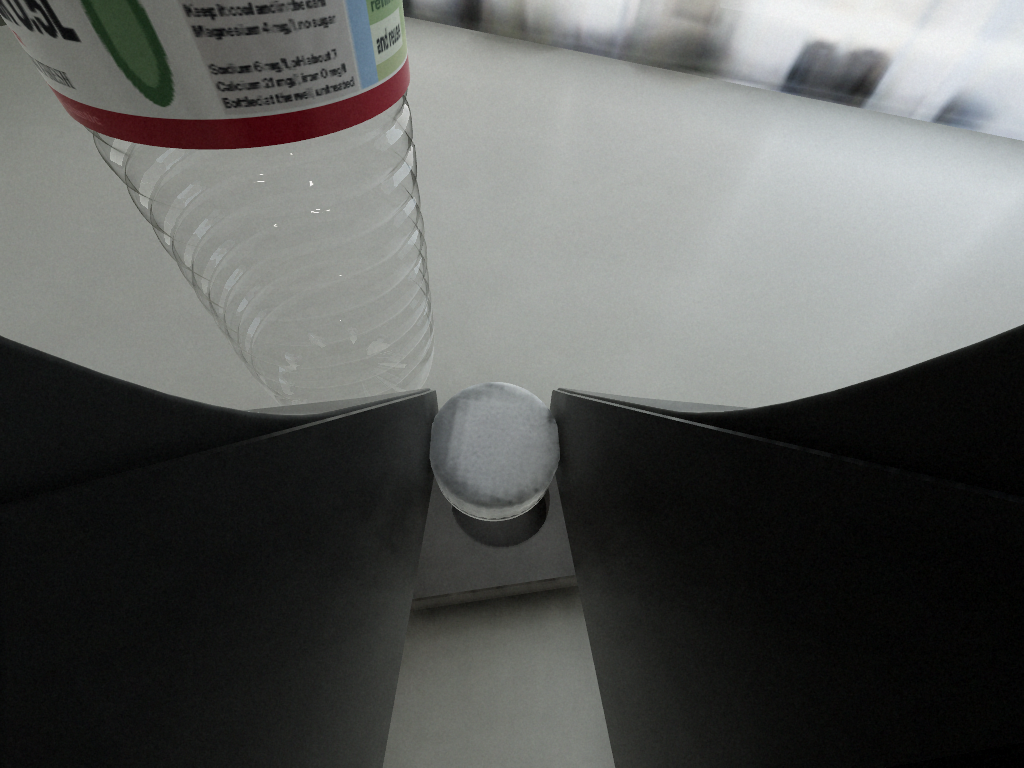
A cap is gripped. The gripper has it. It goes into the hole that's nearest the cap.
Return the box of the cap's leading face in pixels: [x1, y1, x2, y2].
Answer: [433, 404, 553, 520]
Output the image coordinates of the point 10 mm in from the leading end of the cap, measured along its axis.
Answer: (494, 446)
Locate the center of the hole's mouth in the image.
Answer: (500, 496)
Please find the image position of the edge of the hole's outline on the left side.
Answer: (451, 492)
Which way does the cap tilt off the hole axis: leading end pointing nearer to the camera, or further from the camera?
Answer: Further
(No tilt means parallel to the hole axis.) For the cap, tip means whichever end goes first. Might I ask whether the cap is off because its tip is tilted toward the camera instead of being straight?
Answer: No
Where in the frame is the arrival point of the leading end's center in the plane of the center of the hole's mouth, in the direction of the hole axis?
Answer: (491, 508)
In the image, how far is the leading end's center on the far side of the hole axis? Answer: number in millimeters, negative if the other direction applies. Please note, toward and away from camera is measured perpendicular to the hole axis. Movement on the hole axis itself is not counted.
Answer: -3.9
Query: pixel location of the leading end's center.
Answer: (494, 459)
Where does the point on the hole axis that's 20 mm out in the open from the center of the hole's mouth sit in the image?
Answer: (503, 467)
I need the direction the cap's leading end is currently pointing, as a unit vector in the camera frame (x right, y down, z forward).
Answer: [-0.05, 0.44, 0.90]
